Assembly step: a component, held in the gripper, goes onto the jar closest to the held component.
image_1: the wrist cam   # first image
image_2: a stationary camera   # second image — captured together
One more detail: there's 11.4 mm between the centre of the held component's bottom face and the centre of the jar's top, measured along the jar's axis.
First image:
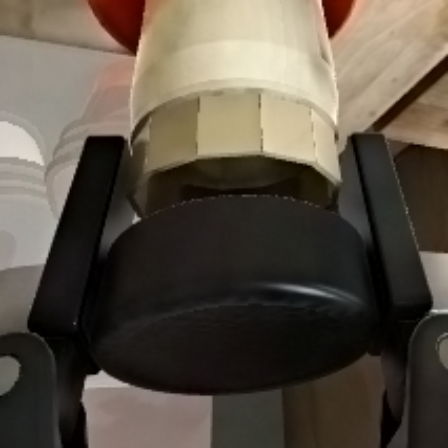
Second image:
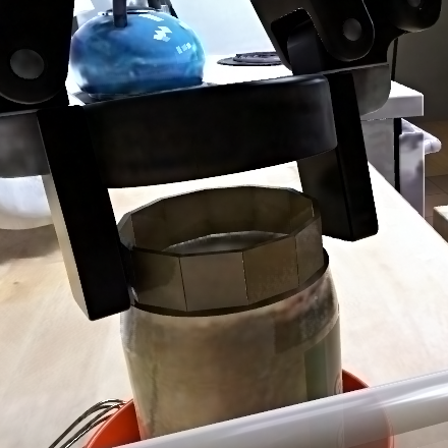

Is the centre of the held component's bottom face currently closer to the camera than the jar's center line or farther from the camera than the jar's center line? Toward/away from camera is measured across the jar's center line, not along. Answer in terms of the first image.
Farther

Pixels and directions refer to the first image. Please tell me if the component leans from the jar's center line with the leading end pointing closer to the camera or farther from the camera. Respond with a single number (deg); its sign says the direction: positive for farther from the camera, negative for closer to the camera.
+9

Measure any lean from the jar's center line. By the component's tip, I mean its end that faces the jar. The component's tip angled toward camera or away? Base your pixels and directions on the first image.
away

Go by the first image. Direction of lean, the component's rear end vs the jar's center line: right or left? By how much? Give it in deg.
Left, 1 degree

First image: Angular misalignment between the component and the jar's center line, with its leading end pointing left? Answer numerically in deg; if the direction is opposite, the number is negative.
-1
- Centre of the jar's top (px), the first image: (237, 201)
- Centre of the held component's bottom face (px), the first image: (238, 263)
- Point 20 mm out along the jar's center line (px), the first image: (238, 310)
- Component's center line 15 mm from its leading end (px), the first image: (238, 351)
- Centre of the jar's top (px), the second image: (221, 214)
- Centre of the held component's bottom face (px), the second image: (220, 165)
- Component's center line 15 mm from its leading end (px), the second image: (205, 91)
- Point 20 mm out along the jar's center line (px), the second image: (210, 122)
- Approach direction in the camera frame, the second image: [0.02, 0.94, 0.33]
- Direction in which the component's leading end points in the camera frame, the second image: [0.13, 0.97, 0.22]
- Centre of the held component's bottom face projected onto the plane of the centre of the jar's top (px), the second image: (226, 217)
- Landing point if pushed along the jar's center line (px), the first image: (237, 205)
